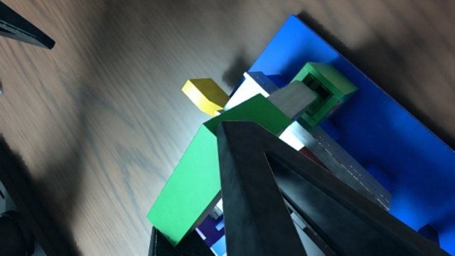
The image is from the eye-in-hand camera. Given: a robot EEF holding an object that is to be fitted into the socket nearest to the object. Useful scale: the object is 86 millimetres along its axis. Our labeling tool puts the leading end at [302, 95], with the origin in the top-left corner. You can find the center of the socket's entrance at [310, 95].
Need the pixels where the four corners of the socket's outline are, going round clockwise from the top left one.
[309, 73], [332, 94], [311, 116], [289, 96]
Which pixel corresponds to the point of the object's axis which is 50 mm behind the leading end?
[259, 125]
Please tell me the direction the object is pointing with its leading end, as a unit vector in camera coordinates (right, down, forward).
[0.54, -0.33, 0.77]
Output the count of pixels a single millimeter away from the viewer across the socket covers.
1.9
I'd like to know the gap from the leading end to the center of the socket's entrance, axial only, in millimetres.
1.8 mm
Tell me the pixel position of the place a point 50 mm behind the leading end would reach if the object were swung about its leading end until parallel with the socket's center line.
[267, 105]
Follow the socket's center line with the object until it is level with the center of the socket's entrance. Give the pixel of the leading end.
[303, 94]
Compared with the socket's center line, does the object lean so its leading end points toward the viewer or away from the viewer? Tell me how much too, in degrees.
toward, 7 degrees
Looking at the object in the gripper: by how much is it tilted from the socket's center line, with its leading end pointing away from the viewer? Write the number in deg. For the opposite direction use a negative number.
-7
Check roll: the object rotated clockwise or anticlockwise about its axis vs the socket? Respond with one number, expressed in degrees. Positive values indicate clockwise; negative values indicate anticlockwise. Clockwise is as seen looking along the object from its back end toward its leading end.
-1
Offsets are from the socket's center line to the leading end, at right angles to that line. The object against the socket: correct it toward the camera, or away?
toward the camera
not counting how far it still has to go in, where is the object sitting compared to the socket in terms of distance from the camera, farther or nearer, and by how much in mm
farther, 3.3 mm
